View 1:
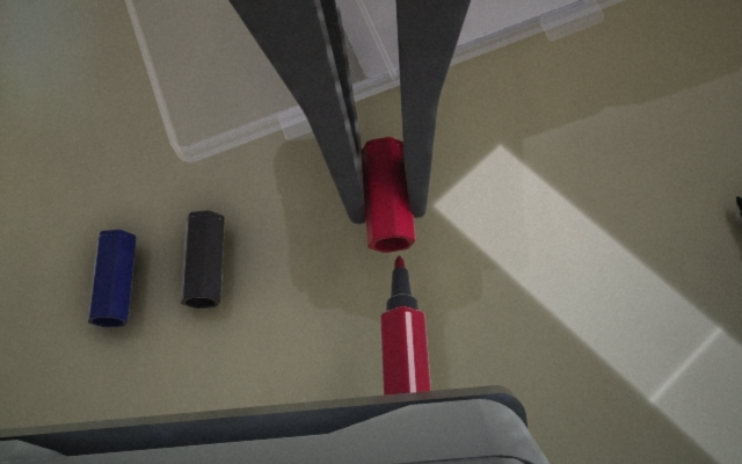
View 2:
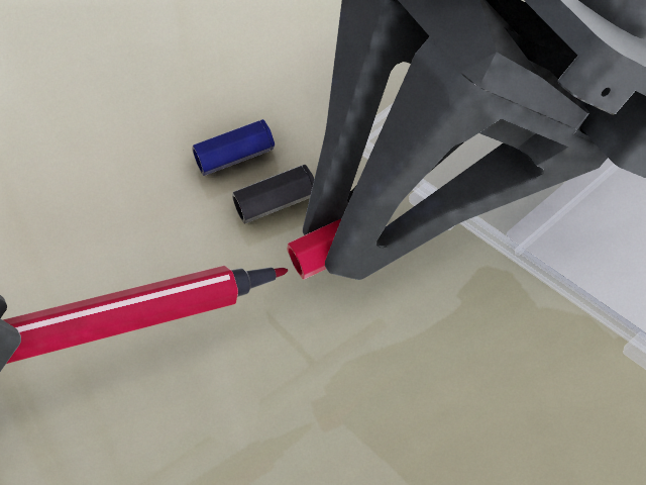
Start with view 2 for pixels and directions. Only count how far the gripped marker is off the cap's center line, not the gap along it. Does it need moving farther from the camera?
Yes.
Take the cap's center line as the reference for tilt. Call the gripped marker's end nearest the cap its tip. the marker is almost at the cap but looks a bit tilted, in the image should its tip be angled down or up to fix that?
its tip should be angled up.
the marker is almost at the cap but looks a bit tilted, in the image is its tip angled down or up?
its tip is angled down.
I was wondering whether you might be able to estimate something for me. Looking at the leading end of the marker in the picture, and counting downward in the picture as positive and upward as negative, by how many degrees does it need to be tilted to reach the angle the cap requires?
-10°
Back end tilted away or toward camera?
toward
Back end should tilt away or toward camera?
away
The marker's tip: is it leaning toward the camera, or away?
away
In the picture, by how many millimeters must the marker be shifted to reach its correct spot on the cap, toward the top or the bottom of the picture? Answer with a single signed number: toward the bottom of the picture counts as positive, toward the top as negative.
-1.2 mm
